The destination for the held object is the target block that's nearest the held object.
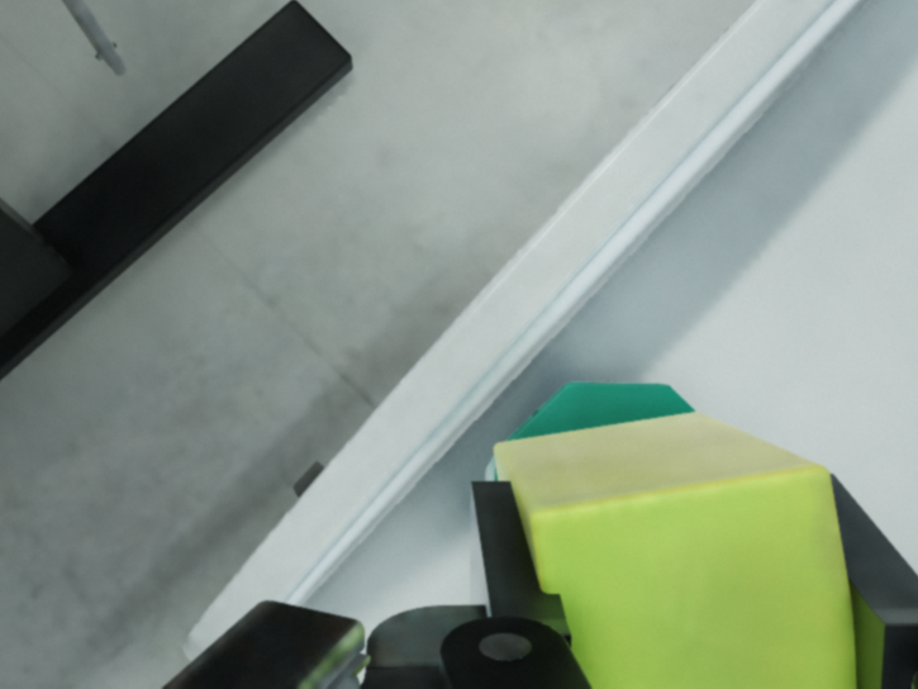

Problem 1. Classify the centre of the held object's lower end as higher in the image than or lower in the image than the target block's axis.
Lower

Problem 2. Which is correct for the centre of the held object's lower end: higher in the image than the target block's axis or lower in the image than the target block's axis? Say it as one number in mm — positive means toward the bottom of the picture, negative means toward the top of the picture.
4

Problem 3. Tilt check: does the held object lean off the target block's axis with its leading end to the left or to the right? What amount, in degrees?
Left, 0.9°

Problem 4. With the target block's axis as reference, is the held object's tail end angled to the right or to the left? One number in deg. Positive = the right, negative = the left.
0.9

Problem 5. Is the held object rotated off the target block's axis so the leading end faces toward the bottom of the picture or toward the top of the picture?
Up

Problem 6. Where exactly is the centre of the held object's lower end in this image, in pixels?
x=613, y=529

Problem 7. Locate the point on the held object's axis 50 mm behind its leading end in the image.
x=684, y=613

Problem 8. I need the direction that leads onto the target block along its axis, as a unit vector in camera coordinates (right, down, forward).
[0.02, 0.25, 0.97]

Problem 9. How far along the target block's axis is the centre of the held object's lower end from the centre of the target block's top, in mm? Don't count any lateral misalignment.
Unclear from nearly end-on: roughly 0 to 22 mm. A side view would settle it.

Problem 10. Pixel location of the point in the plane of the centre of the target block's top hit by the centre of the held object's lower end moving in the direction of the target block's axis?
x=600, y=533

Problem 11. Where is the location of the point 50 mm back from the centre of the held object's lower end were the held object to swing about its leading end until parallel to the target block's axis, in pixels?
x=673, y=516
